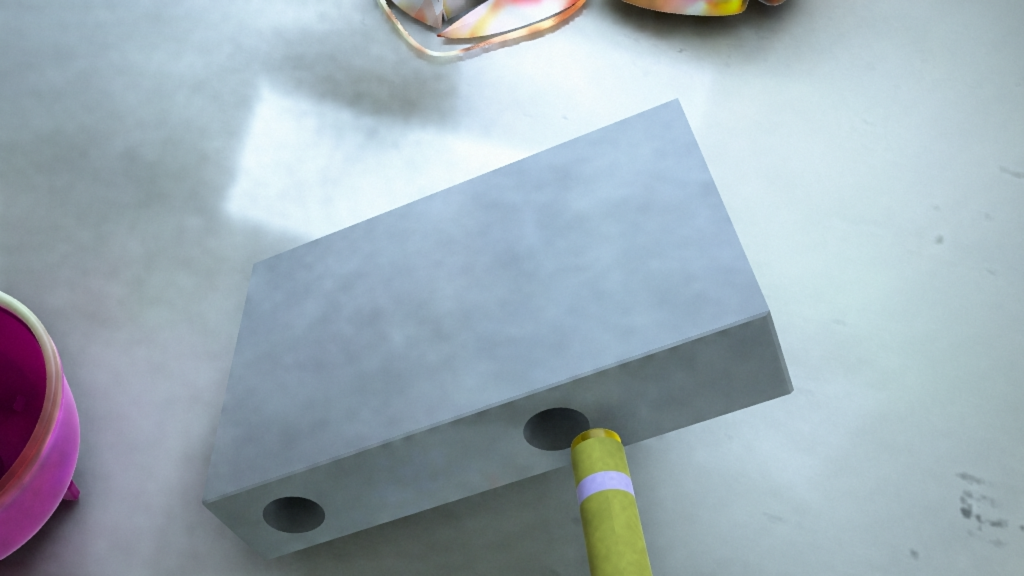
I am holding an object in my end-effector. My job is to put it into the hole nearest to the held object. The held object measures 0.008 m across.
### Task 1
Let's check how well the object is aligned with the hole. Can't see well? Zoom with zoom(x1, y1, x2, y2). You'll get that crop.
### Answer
zoom(460, 316, 720, 576)
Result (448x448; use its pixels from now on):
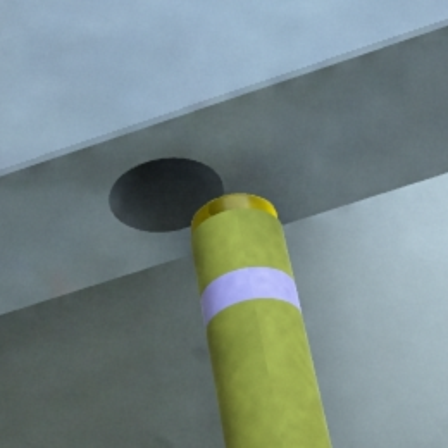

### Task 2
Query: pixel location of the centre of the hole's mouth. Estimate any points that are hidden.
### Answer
[166, 195]

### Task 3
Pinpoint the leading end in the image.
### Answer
[232, 217]

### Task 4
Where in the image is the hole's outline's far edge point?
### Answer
[172, 232]

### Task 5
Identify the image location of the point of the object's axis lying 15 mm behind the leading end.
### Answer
[262, 366]

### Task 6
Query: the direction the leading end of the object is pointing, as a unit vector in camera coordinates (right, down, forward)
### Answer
[-0.09, -0.67, 0.73]

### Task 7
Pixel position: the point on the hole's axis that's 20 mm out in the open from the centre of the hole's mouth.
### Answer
[193, 384]

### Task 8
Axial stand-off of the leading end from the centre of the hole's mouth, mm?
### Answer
5.2 mm

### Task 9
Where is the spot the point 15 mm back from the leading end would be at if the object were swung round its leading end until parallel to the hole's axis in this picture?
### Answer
[259, 363]

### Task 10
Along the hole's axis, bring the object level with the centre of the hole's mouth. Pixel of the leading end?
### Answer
[224, 172]

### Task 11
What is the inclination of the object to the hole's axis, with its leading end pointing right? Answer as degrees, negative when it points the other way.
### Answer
-1

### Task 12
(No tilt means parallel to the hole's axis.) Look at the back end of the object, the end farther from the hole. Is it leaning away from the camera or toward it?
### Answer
Away

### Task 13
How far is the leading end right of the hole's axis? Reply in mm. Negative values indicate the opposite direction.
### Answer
5.5

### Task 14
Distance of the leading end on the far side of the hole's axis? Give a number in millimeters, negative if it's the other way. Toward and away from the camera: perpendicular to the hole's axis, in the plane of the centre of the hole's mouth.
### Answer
-1.9

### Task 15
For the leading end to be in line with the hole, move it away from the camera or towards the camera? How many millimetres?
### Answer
Away, 1.9 mm
